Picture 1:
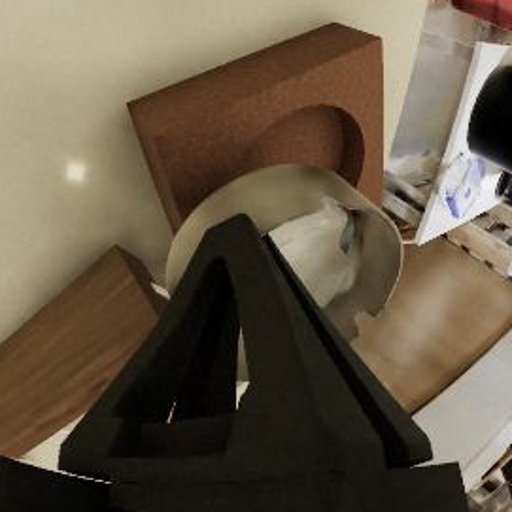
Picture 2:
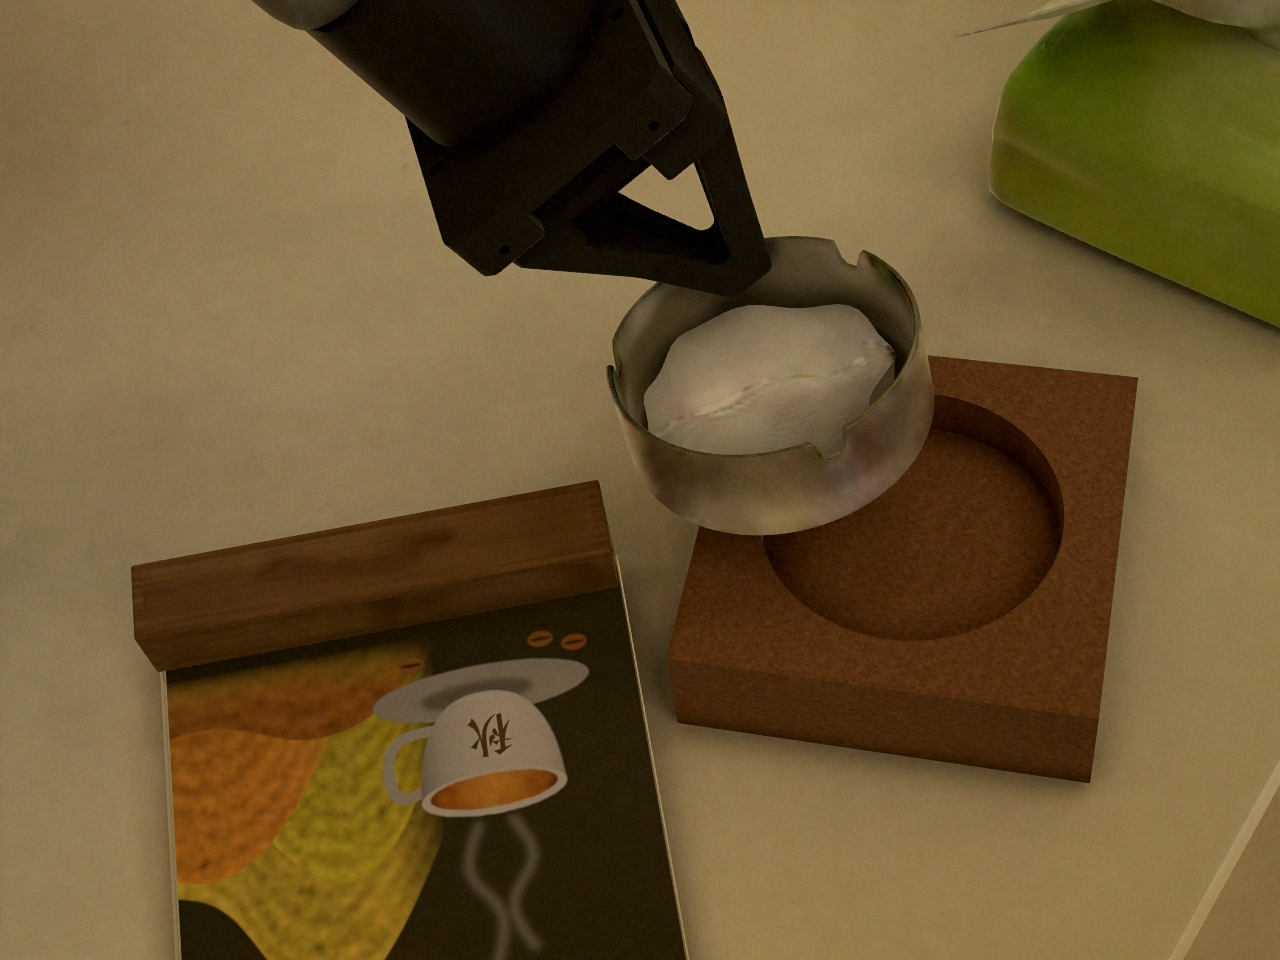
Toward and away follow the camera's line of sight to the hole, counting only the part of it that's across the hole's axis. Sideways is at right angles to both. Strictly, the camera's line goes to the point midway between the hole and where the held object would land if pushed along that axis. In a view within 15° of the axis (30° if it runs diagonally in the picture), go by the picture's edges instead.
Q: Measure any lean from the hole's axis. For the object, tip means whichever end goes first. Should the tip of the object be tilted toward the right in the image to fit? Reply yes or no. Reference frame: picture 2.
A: no
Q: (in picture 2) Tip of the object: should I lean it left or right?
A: Left.
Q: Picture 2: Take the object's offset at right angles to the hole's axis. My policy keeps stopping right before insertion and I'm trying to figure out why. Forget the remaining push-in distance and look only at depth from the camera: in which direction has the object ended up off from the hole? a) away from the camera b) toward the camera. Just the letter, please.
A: a
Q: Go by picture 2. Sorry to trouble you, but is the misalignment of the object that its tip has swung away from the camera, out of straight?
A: No
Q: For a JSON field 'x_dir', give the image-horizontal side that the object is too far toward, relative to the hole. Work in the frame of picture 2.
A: left
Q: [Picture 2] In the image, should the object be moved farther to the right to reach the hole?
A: Yes
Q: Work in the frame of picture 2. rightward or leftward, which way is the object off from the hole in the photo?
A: leftward
